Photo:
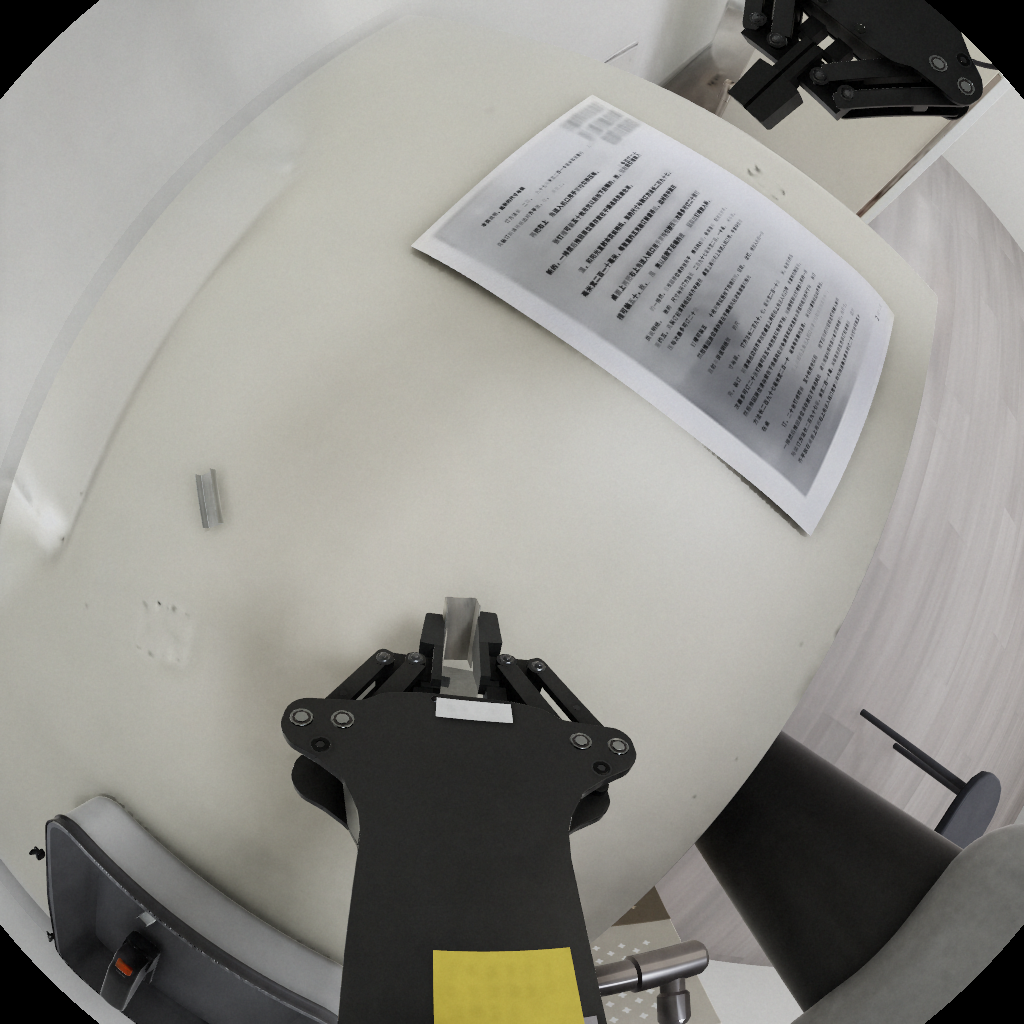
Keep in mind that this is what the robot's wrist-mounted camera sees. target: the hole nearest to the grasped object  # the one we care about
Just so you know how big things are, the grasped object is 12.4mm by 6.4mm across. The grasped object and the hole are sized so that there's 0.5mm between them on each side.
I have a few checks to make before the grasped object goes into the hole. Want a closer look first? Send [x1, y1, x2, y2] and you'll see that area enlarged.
[380, 550, 550, 720]
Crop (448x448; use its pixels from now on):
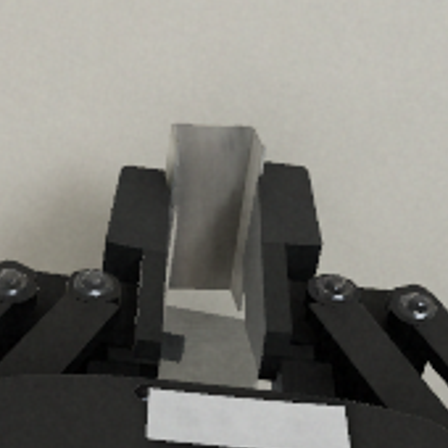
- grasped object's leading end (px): [195, 299]
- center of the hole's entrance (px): [140, 341]
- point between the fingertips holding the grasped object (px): [208, 199]
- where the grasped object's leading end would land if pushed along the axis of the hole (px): [188, 352]
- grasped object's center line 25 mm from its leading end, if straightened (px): [215, 150]
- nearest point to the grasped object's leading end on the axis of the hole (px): [146, 288]

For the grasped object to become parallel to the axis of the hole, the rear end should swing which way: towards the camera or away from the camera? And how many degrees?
away, 1 degree

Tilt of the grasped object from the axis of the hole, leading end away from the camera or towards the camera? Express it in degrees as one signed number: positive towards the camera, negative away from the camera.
-1

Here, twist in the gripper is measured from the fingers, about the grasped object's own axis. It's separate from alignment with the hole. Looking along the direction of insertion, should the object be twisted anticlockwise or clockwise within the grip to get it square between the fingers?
clockwise

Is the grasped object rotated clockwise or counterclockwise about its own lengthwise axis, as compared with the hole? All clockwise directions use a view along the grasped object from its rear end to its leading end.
counterclockwise

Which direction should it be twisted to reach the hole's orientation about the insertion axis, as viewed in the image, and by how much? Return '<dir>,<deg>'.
clockwise,19

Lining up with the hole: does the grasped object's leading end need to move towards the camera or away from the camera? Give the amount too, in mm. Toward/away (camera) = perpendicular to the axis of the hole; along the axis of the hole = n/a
away, 1.2 mm

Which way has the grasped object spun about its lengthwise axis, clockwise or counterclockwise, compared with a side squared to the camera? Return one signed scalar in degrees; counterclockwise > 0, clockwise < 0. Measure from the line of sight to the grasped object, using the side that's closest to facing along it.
14
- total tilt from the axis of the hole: 1 degree
